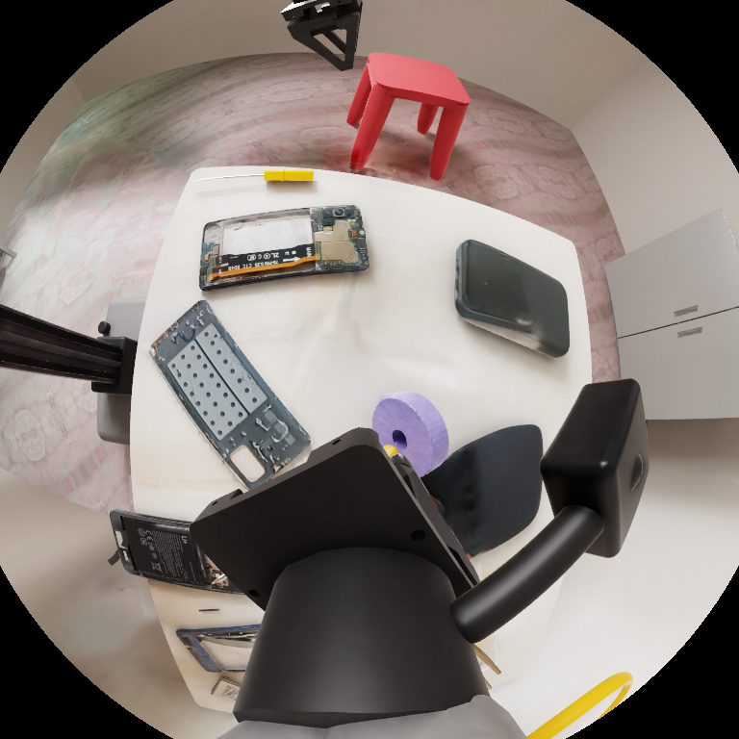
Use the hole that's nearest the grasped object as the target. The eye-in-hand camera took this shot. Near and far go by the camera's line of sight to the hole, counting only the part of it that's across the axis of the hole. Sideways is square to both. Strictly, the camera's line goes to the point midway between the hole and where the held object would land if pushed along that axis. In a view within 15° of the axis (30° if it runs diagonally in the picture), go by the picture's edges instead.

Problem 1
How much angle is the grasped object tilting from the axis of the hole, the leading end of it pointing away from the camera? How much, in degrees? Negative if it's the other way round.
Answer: -10

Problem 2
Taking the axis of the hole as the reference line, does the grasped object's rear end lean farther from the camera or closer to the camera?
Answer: farther

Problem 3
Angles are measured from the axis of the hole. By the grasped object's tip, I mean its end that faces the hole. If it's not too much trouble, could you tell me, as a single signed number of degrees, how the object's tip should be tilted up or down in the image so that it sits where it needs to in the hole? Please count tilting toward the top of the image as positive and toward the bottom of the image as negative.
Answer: -13°

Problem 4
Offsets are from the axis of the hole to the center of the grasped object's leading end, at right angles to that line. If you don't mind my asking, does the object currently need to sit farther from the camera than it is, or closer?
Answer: closer

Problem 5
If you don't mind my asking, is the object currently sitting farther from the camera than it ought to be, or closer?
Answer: farther

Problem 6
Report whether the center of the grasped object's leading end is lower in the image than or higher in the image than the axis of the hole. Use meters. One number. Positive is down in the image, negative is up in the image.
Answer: 0.0048

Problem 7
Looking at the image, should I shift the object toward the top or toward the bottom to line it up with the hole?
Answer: Shift it toward the top of the image.
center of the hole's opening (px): (399, 439)
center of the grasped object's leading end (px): (394, 450)
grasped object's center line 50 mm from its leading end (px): (333, 500)
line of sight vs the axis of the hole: 53 degrees
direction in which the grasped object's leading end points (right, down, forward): [0.73, -0.47, 0.50]
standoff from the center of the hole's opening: 0.0030 m
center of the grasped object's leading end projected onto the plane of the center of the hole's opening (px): (397, 448)
